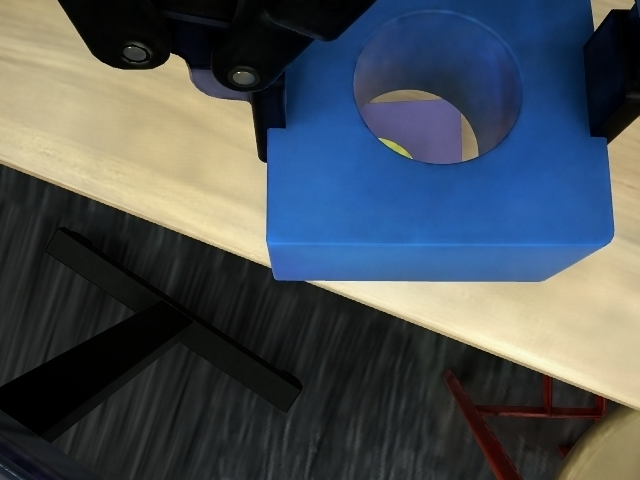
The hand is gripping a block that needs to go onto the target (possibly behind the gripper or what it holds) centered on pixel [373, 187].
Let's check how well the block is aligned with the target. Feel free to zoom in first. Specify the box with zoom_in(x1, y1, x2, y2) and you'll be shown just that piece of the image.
zoom_in(210, 10, 600, 400)
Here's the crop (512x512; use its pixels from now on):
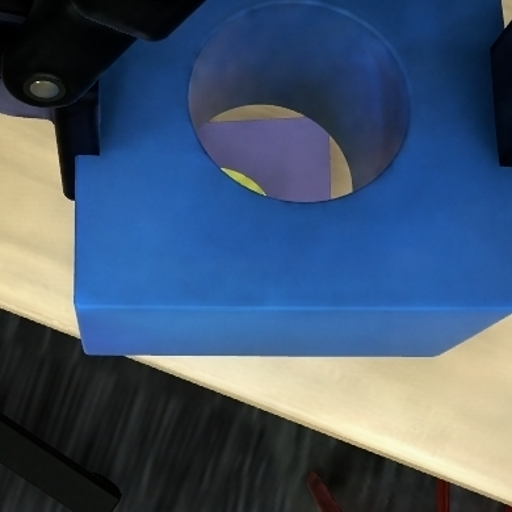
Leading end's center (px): (262, 184)
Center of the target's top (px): (214, 232)
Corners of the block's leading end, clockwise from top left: (89, 26), (420, 31), (452, 358), (83, 356)
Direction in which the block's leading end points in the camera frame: [-0.03, 0.25, 0.97]
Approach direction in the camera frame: [0.10, -0.10, 0.99]
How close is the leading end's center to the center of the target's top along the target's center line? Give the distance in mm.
Can't tell exactly from nearly end-on: about 41 to 66 mm. A look from the side would help.
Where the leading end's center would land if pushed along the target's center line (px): (254, 193)
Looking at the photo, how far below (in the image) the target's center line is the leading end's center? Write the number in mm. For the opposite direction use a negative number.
-11.2
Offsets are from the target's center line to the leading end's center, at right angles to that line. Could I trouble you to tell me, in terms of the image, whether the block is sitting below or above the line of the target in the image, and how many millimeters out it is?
Above, 11.2 mm
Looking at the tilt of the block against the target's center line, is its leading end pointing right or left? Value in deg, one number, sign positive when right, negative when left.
-7
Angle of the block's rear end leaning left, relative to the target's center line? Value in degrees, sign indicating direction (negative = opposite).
-7
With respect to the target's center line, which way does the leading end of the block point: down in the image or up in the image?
Down
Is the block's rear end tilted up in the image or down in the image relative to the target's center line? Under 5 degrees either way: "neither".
Up
